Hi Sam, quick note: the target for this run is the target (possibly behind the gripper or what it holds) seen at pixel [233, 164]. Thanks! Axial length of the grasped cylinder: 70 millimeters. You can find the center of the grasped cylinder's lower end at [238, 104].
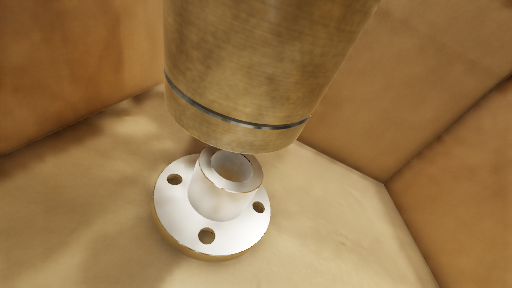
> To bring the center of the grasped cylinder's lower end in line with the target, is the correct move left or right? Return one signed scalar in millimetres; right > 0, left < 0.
+8

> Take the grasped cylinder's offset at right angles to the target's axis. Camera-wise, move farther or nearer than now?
Nearer

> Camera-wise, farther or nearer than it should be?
Farther

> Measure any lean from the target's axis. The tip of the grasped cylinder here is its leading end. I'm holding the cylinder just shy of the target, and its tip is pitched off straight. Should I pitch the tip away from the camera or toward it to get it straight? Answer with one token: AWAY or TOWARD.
TOWARD

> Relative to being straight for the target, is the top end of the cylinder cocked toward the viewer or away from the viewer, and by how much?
Toward the viewer, 9.2°

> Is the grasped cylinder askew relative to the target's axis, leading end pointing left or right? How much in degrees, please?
5.4° right

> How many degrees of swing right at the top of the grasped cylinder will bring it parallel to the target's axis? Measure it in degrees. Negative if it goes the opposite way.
+5.4

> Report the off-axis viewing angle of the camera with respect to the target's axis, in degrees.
49.1

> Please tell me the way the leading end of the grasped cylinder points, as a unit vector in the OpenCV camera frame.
[-0.29, 0.68, 0.67]

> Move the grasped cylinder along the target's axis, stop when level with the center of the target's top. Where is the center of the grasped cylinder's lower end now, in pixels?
[220, 147]

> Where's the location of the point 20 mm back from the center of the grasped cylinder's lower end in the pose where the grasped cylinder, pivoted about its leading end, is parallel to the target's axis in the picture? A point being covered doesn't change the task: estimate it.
[260, 52]

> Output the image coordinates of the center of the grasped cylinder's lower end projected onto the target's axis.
[254, 121]
